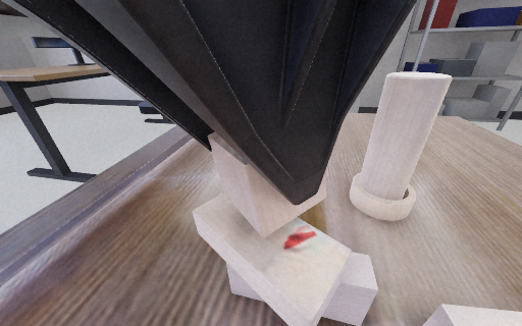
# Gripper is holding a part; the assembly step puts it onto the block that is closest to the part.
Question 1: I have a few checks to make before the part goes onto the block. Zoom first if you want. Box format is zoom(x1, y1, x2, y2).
zoom(170, 56, 440, 326)
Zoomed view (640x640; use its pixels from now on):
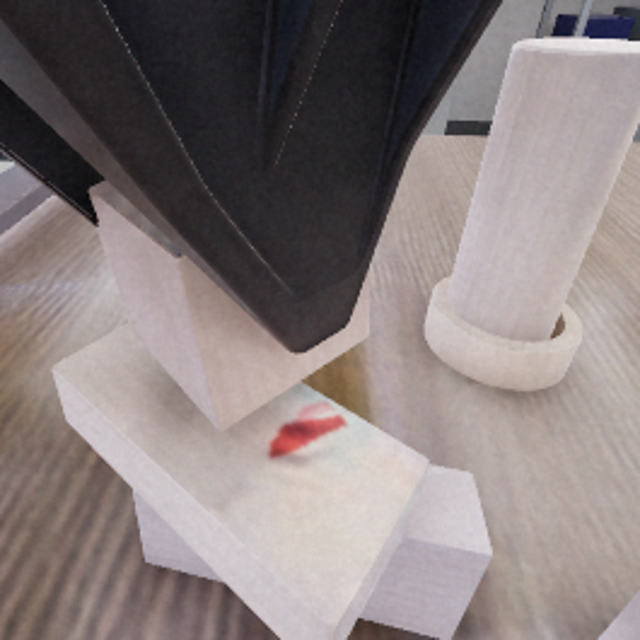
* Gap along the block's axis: 8.5 mm
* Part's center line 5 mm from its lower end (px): x=238, y=312
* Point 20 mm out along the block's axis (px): x=218, y=310
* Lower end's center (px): x=242, y=334
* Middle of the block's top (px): x=220, y=407
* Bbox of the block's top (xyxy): [49, 299, 439, 631]

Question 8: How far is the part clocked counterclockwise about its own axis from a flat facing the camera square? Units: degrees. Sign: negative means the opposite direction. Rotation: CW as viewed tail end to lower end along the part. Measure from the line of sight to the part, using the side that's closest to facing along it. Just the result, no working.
29
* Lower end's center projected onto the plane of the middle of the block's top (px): x=242, y=370

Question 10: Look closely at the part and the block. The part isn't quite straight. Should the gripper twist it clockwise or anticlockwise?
anticlockwise

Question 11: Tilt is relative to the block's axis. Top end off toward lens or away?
toward
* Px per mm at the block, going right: 6.0
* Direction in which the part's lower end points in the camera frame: [0.18, 0.83, 0.54]

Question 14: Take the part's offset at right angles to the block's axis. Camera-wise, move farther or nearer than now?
Nearer

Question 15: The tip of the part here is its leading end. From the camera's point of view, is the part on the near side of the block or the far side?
The far side.
